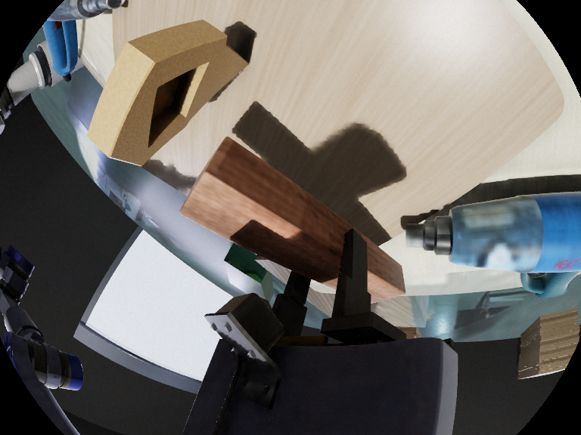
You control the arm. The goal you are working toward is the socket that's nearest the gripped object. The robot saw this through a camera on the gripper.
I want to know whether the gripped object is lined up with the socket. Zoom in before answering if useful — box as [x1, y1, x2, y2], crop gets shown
[40, 0, 390, 350]
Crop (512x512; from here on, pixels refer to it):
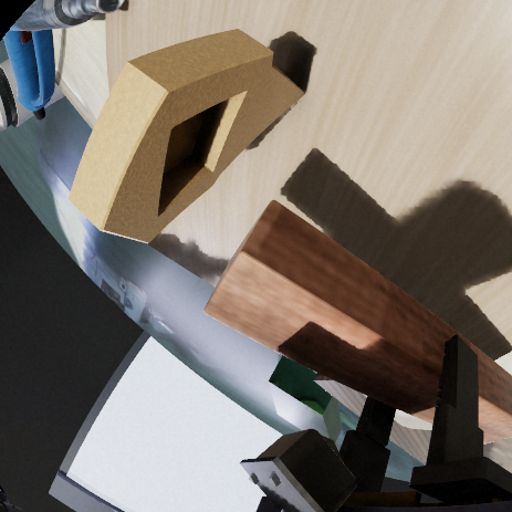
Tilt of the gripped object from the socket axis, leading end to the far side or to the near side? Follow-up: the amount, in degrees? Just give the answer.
Near side, 8°
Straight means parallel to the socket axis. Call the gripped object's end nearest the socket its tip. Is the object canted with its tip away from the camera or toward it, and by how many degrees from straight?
Tip toward the camera, 8°
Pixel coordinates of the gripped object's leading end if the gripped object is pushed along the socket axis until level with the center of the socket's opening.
(174, 206)
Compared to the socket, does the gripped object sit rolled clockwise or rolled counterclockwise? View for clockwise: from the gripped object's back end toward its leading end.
Clockwise
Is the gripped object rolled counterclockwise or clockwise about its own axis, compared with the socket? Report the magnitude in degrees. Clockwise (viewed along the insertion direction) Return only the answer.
Clockwise, 12°
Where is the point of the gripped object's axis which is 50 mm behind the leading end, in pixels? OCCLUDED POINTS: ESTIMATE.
(342, 322)
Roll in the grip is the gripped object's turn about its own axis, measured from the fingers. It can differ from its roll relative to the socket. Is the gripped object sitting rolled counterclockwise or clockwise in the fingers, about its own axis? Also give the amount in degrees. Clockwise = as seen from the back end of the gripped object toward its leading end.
Clockwise, 2°
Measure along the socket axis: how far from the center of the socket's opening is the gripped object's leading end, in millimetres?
30.1 mm
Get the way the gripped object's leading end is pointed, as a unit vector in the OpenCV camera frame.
[-0.75, -0.47, -0.47]
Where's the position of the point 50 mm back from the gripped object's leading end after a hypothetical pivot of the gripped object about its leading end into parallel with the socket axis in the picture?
(338, 339)
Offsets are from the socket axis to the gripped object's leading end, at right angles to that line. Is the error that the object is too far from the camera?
Yes
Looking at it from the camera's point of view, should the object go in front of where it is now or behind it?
front
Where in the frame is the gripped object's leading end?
(234, 256)
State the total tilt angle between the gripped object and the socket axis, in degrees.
11°
